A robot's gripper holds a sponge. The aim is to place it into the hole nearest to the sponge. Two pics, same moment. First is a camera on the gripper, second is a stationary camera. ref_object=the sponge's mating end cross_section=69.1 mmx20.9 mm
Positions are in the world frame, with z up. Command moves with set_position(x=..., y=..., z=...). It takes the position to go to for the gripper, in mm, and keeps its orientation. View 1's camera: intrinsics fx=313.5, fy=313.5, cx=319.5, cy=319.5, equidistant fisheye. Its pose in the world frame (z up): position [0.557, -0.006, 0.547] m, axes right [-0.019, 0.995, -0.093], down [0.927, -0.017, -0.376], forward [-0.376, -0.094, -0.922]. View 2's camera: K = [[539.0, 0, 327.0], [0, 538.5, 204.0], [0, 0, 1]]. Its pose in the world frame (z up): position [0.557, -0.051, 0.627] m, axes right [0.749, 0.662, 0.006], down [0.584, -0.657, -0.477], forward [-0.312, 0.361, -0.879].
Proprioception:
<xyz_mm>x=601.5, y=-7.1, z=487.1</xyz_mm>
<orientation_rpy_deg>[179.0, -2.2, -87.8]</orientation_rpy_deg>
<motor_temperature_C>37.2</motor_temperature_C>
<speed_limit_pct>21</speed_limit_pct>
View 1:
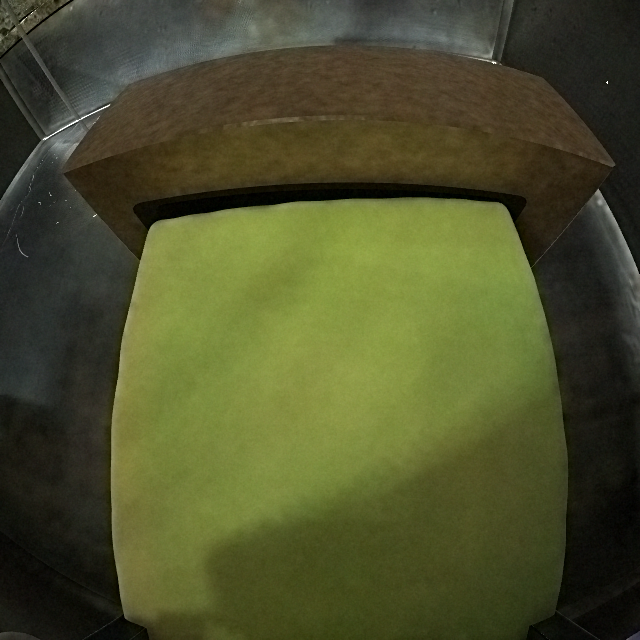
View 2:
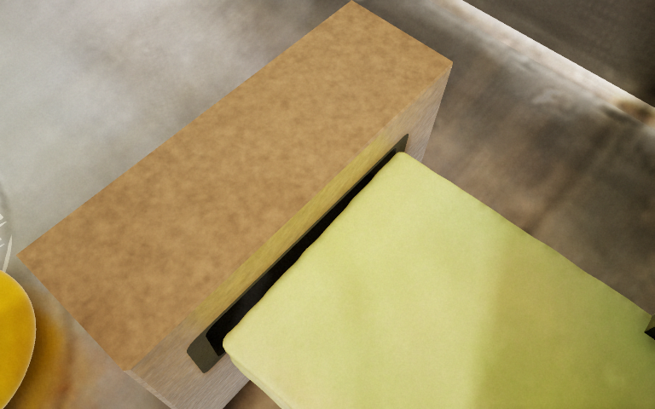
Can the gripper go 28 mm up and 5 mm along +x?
set_position(x=606.5, y=-7.1, z=515.1)
